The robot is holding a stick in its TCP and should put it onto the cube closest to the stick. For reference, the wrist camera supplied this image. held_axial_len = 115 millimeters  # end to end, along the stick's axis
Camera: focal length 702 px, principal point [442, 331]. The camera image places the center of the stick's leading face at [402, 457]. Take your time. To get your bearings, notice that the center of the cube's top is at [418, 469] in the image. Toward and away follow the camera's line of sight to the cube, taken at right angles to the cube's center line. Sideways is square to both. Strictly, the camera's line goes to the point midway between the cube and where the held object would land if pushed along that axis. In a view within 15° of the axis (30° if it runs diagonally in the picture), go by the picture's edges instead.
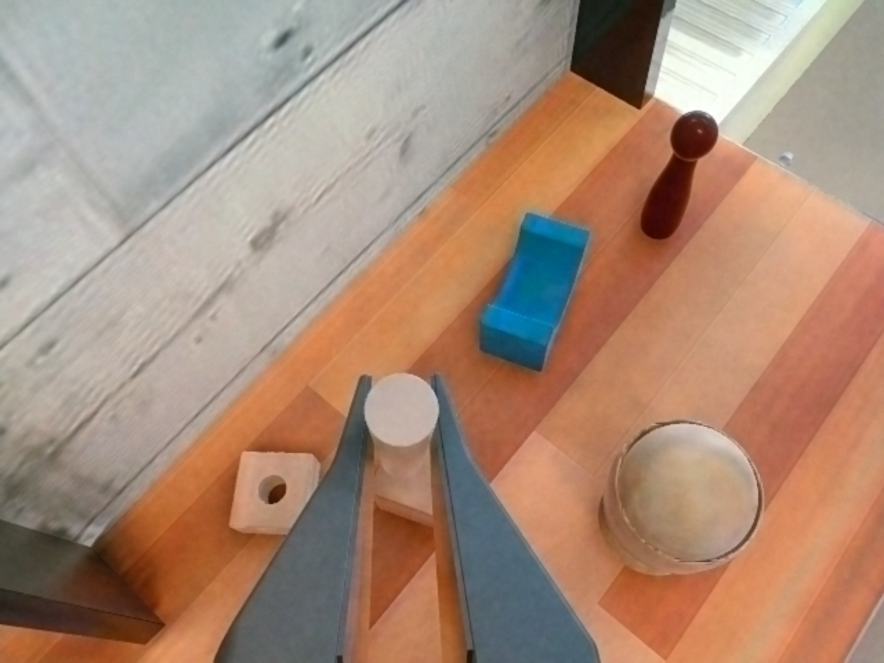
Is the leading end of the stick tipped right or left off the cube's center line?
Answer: Left

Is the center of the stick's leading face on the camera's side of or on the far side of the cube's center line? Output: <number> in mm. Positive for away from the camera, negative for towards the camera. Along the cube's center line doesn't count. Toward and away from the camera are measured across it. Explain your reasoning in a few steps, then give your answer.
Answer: Leading end at [402, 457], cube at [418, 469]
Gap along the axis ≈ 7.9 mm
Pushed straight on, it lands at [404, 462]
Its miss has a component of 11.3 px away from the camera
Scale that way ≈ 2.62 px/mm
Offset = 11.3 / 2.62 = 4.3 mm
Final answer: +4.3

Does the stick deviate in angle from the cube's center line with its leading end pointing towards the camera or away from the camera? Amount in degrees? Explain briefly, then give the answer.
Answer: If it were straight, the stick would be seen about 16° from end-on
It's seen about 6° from end-on
Its rear end leans 16 - 6 = 10° towards the camera, so its leading end points away from the camera
Final answer: Away, 10 deg
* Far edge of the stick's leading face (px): [394, 437]
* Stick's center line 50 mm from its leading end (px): [400, 440]
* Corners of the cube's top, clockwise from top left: [396, 422], [468, 446], [442, 519], [367, 492]
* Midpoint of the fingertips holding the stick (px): [404, 390]
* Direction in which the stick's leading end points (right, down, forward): [-0.04, 0.27, 0.96]
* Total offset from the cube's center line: 6.0 mm
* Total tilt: 11 deg
